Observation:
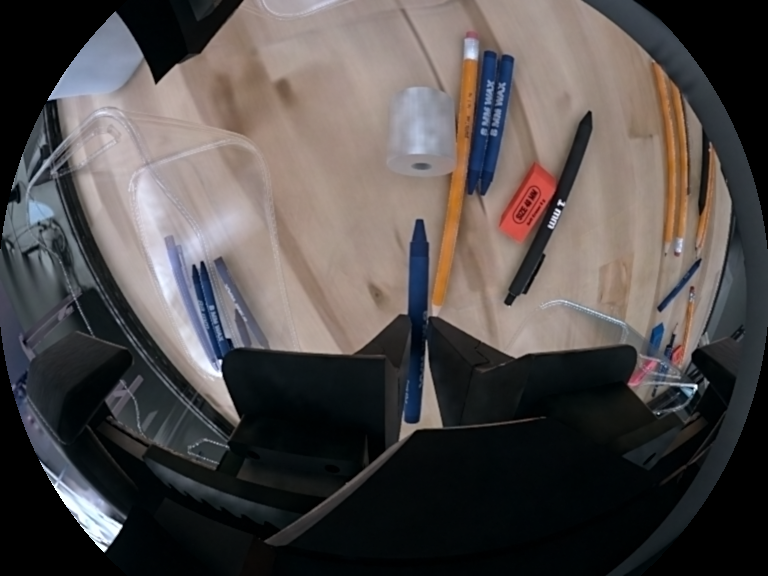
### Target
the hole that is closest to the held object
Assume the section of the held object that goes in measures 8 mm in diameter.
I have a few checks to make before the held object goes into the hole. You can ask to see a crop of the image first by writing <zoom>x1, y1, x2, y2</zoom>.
<zoom>330, 150, 520, 340</zoom>
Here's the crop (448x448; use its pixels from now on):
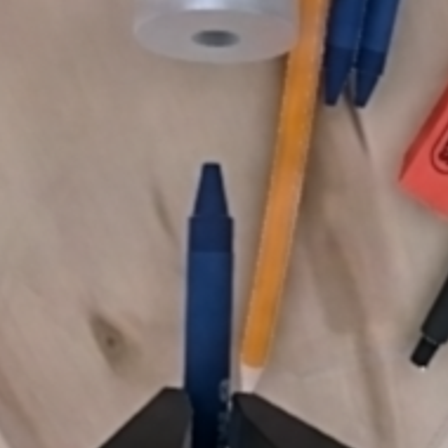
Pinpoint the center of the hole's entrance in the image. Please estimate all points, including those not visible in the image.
(216, 38)
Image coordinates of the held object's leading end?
(211, 162)
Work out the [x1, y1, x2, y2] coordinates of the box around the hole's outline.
[190, 30, 241, 46]
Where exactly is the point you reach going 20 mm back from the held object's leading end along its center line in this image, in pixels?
(209, 282)
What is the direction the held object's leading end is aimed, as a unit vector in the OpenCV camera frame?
[0.01, -0.99, -0.12]
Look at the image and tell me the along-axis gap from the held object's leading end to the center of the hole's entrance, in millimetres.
23
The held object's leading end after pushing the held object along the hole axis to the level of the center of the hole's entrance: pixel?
(213, 35)
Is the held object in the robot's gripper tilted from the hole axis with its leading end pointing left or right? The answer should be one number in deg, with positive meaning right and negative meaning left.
-1
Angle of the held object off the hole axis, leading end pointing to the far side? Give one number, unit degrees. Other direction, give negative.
0
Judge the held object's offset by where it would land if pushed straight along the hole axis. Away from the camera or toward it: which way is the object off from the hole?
toward
